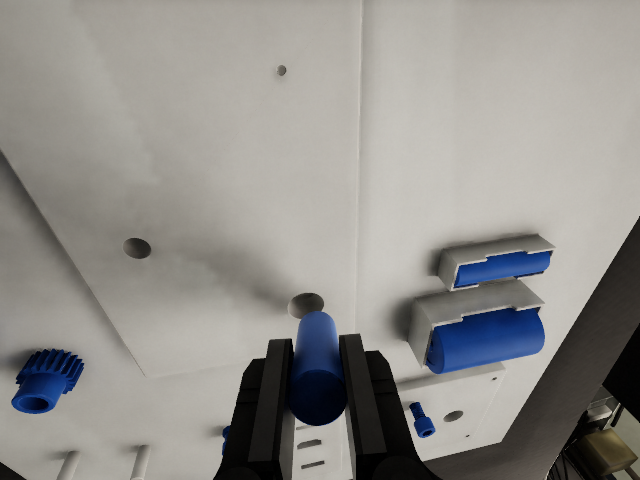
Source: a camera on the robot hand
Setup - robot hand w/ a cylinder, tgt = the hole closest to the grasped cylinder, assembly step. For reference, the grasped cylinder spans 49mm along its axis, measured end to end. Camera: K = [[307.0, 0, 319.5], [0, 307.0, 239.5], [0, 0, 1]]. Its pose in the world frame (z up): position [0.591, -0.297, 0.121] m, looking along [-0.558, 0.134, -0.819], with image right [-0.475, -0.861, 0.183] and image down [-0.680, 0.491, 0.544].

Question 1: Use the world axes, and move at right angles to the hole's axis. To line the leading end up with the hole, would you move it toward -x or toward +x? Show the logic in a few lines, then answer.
Move to the right ≈ -2.7 mm, along [-0.37, -0.93, 0.00]
Move away from the viewer ≈ -0.1 mm, along [-0.93, 0.37, 0.00]
x: -2.7 × -0.37 + -0.1 × -0.93 = 1.1 mm
Final answer: +x
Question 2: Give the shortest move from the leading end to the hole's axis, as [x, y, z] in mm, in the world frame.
[1.1, 2.5, 0.0]
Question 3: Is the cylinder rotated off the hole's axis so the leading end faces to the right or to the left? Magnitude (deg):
right, 5°
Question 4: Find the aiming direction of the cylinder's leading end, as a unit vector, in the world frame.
[-0.49, 0.10, -0.87]
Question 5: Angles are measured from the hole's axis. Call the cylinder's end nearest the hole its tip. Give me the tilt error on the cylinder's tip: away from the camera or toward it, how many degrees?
Away from the camera, 29°
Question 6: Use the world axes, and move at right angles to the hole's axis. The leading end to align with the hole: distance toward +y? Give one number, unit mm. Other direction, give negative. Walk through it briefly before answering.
Move to the right ≈ -2.7 mm, along [-0.37, -0.93, 0.00]
Move away from the viewer ≈ -0.1 mm, along [-0.93, 0.37, 0.00]
y: -2.7 × -0.93 + -0.1 × 0.37 = 2.5 mm
Final answer: 2.5
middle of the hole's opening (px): (306, 306)
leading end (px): (317, 328)
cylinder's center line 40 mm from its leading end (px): (317, 380)
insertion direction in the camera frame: [-0.18, -0.54, 0.82]
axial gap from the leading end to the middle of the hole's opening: 14.0 mm
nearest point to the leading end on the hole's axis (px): (310, 330)
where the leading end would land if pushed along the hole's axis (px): (311, 305)
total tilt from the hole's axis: 30°
